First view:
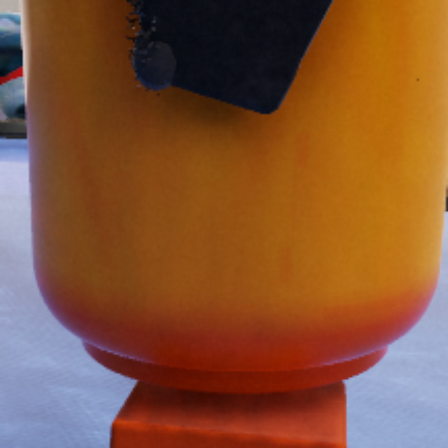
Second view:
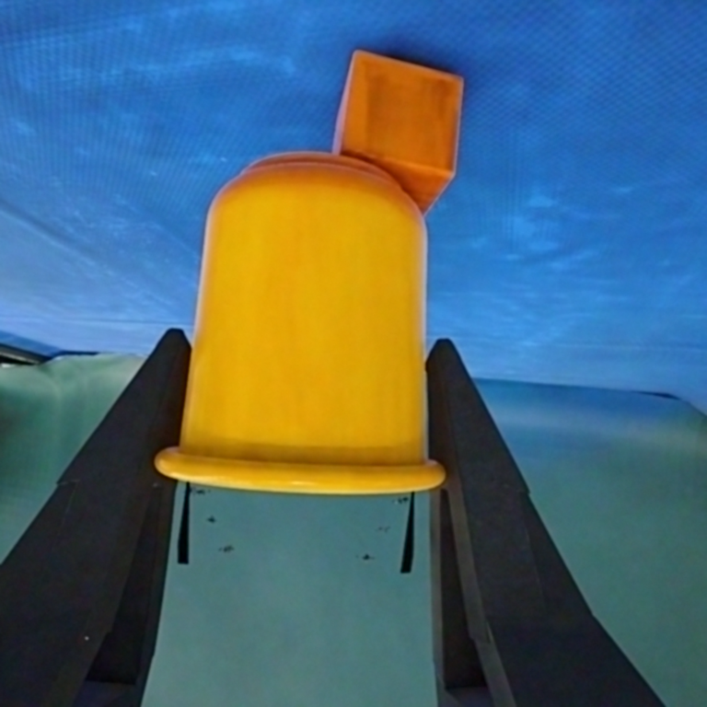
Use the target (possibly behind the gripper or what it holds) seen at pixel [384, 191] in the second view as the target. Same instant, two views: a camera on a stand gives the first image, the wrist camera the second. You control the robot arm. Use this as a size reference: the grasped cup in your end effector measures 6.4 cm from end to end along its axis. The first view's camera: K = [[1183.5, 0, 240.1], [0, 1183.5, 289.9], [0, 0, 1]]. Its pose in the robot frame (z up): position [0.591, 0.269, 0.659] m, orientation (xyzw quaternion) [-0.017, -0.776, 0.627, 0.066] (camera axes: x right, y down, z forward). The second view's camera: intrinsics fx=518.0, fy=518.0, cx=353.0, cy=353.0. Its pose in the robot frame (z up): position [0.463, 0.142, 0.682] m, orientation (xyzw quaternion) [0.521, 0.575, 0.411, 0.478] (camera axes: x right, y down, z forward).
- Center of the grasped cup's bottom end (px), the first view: (235, 339)
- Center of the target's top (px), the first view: (238, 397)
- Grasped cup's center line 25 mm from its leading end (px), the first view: (239, 140)
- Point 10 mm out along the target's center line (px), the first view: (245, 311)
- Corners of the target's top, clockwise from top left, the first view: (146, 357), (348, 378), (350, 446), (107, 421)
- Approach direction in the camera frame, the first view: [-0.08, 0.98, 0.20]
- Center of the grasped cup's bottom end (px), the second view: (321, 194)
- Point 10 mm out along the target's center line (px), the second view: (380, 230)
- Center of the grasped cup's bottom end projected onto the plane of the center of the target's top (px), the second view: (323, 182)
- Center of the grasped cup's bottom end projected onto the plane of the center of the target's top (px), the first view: (233, 363)
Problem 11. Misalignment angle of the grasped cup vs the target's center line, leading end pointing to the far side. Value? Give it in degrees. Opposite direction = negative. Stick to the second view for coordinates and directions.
-3.7
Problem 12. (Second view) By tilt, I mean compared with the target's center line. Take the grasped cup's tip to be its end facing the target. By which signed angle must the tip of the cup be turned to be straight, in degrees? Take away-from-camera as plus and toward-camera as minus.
+3.7°
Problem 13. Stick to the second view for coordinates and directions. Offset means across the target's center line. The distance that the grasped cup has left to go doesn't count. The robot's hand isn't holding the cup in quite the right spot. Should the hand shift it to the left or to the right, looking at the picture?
It should shift it to the right.
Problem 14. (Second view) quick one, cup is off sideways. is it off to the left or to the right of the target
to the left
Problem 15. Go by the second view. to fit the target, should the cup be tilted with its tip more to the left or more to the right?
right
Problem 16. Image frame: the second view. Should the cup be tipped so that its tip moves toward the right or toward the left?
Its tip should move toward the right.
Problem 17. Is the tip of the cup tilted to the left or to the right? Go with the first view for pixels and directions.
The tip is tilted to the right.
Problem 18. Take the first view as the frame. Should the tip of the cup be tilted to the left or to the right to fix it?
The tip should be tilted to the left.
